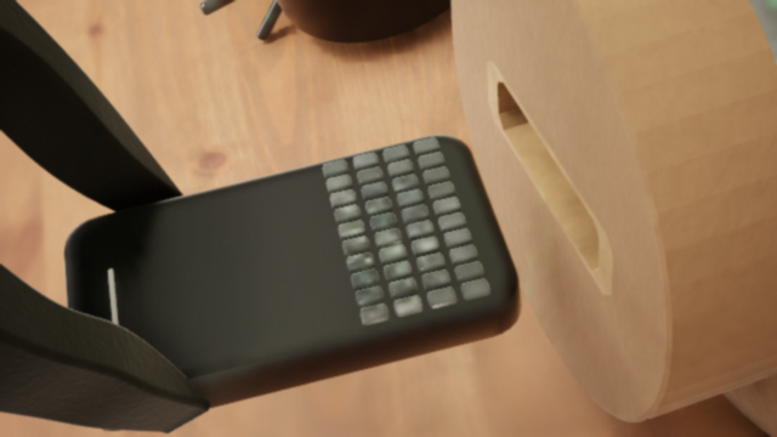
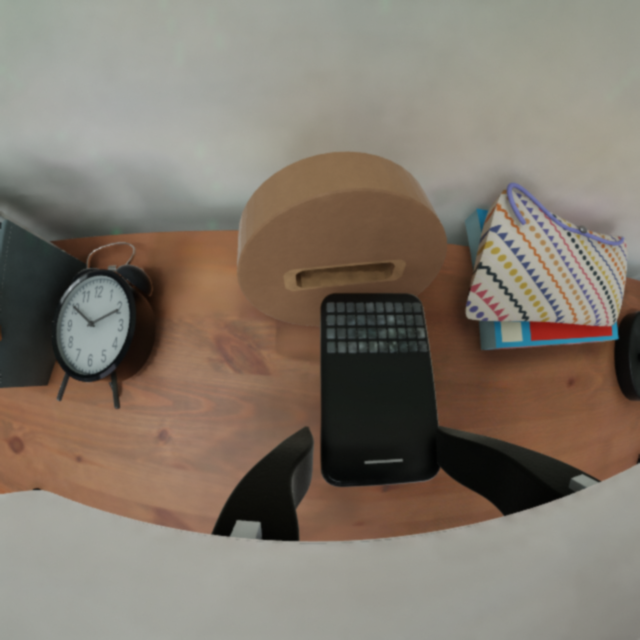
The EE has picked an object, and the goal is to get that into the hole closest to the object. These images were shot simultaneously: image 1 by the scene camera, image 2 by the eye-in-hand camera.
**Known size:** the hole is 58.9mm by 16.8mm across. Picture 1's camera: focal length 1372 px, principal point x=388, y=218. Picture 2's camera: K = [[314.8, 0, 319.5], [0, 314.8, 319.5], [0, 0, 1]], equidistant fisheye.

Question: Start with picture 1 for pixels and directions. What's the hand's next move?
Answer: Swing the object's back end 4° down in the image and 7° closer to the camera, pivoting on its leading end. Move the object 0.0079 m up in the image and 0.0080 m farther from the camera. Then push it straight in.
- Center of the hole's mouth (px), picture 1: x=545, y=172
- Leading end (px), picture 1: x=495, y=222
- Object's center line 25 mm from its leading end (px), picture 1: x=391, y=248
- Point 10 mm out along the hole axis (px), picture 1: x=506, y=184
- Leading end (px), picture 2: x=370, y=297
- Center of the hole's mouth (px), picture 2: x=345, y=275
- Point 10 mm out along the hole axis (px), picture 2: x=348, y=288
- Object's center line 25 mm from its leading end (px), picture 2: x=374, y=337
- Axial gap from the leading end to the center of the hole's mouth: 0.0175 m
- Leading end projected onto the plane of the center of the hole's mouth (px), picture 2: x=364, y=272
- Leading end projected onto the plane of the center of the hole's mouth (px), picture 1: x=564, y=200
